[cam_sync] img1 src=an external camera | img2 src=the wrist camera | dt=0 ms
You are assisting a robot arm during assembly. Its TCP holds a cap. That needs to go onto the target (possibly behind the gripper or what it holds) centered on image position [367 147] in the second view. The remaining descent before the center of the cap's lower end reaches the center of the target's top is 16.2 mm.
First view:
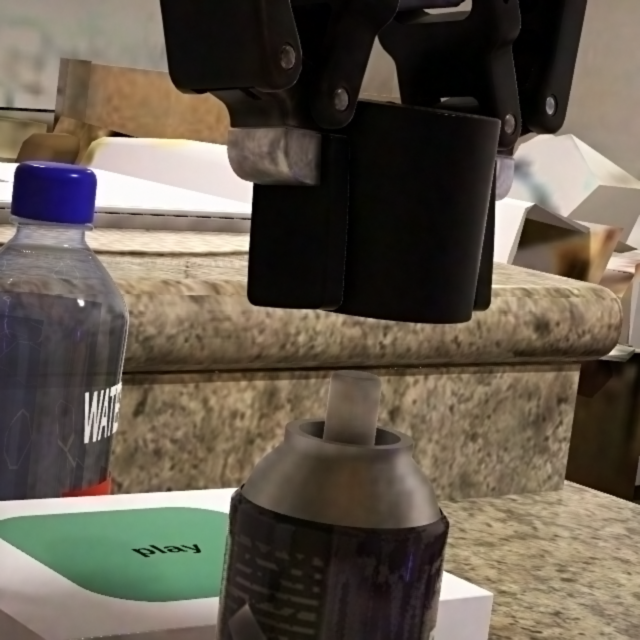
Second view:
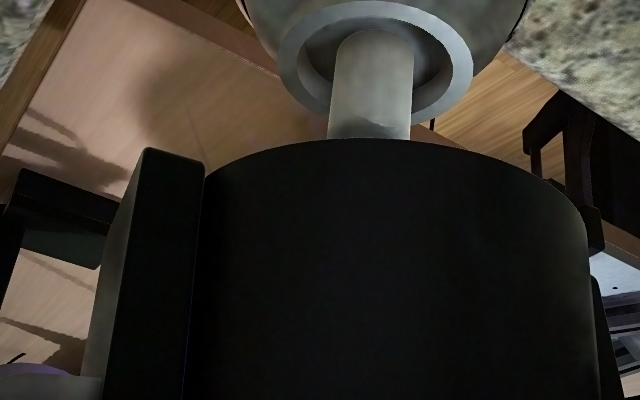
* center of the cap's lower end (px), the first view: [361, 303]
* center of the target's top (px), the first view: [357, 374]
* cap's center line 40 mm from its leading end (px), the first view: [385, 131]
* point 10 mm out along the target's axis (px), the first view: [362, 331]
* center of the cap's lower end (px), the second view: [378, 245]
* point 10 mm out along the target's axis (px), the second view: [361, 208]
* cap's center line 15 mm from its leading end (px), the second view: [372, 356]
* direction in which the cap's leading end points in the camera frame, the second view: [0.09, -0.87, 0.48]
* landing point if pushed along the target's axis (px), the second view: [386, 142]
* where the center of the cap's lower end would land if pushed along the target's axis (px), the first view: [352, 371]
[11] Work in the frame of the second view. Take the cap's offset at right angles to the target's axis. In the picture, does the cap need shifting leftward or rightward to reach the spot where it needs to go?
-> It needs shifting leftward.
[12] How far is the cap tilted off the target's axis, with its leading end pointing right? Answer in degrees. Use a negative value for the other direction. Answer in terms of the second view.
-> -1
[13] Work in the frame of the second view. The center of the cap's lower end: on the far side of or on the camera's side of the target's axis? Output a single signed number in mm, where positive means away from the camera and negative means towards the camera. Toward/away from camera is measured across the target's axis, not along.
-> -2
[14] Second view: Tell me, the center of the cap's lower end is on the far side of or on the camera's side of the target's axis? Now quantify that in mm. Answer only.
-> camera's side, 2 mm
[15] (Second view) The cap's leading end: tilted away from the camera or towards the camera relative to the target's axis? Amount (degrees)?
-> towards, 1 degree
